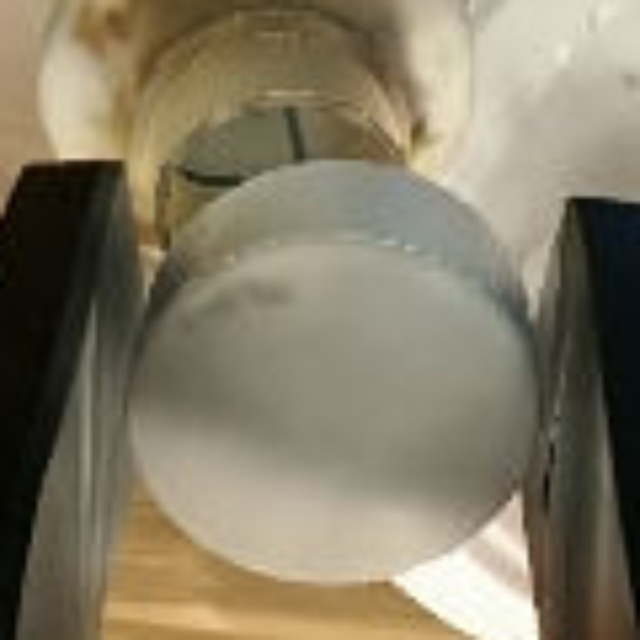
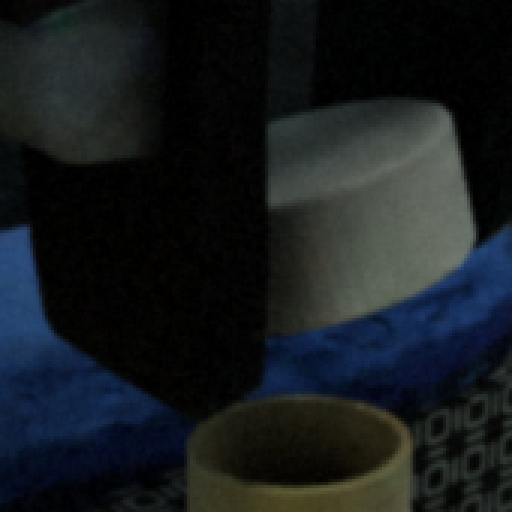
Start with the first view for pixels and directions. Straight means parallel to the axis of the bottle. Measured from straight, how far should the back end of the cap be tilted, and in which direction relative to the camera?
10°, away from the camera

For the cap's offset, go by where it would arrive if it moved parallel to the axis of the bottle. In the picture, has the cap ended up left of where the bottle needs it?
No

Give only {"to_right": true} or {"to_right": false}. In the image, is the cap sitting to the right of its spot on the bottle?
{"to_right": true}

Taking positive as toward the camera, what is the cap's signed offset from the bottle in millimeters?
-1.1 mm

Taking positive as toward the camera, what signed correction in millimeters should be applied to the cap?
+1.1 mm

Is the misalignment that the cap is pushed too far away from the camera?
Yes

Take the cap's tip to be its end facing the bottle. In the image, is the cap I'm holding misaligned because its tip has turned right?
Yes
